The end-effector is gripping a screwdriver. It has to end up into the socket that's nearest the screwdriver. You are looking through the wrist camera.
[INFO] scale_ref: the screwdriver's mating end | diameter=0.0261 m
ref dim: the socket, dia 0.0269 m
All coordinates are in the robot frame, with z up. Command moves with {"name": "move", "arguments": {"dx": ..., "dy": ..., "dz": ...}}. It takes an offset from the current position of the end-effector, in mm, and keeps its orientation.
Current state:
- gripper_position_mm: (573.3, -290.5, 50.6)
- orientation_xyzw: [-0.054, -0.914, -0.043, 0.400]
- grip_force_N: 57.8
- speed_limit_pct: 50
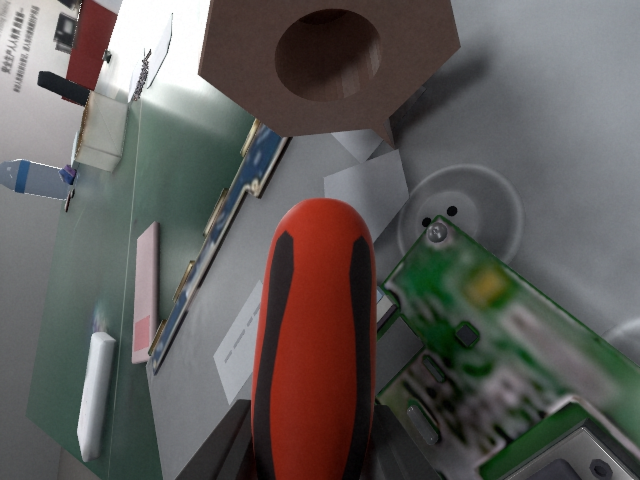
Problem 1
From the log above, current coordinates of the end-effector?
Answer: (573.3, -290.5, 50.6)

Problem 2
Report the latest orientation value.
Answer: [-0.054, -0.914, -0.043, 0.400]
